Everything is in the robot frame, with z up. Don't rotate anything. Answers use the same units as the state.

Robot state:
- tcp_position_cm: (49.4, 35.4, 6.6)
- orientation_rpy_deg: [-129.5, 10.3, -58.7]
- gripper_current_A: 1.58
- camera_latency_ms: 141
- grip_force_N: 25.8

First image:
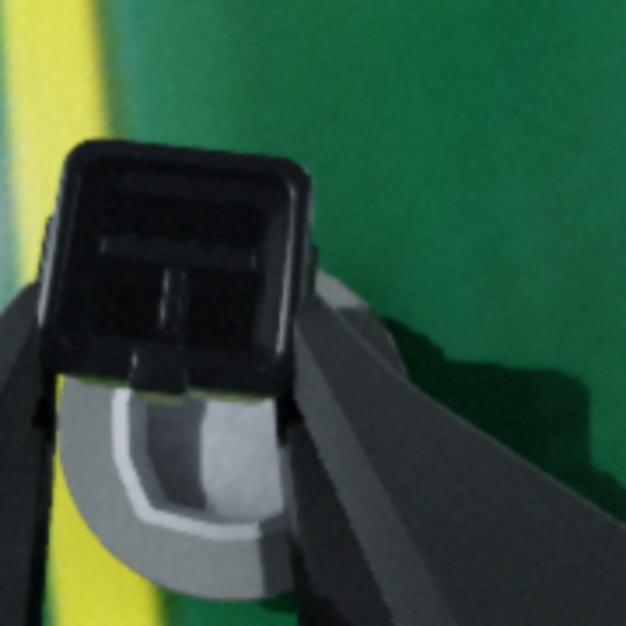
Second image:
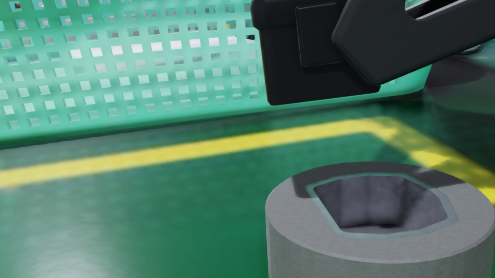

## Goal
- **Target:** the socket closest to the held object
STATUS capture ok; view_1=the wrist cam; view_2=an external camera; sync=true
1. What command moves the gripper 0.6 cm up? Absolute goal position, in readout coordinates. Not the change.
(49.4, 35.4, 7.2)
